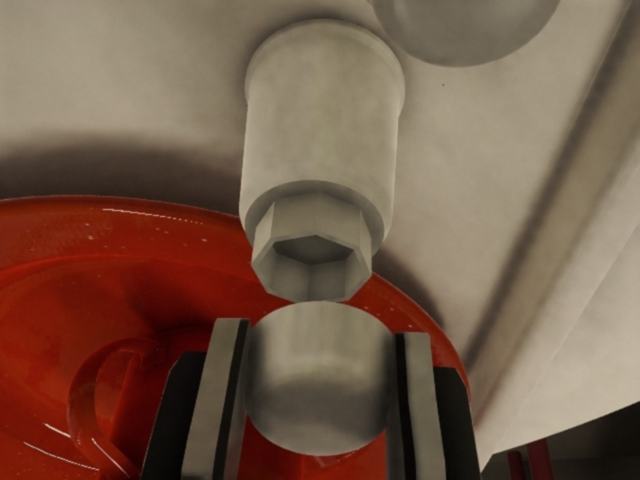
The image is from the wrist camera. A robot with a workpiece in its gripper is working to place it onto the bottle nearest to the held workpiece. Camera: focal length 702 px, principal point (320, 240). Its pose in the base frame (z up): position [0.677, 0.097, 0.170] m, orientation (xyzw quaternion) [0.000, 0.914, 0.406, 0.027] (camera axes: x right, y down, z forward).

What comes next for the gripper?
Swing the workpiece's tail end 9° further from the camera, pivoting on its leading end. Move the workpiece 3 mm to the left and 6 mm nearer to the camera. Then guide it straight on.
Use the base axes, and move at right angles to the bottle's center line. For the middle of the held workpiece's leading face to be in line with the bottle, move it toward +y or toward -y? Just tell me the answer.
-y
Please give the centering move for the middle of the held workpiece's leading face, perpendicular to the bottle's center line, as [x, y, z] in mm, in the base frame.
[3.0, -6.5, 0.0]
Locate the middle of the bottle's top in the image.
(311, 270)
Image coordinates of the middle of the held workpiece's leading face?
(321, 356)
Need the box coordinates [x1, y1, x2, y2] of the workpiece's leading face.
[245, 301, 399, 404]
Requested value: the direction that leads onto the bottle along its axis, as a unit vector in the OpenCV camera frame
[0.05, -0.74, 0.67]
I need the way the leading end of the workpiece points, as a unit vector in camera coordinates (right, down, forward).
[0.04, -0.63, 0.77]
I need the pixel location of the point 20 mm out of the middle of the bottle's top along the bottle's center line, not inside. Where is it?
(305, 347)
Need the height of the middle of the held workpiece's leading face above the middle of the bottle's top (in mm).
18 mm
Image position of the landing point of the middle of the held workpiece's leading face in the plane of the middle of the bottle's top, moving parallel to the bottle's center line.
(325, 289)
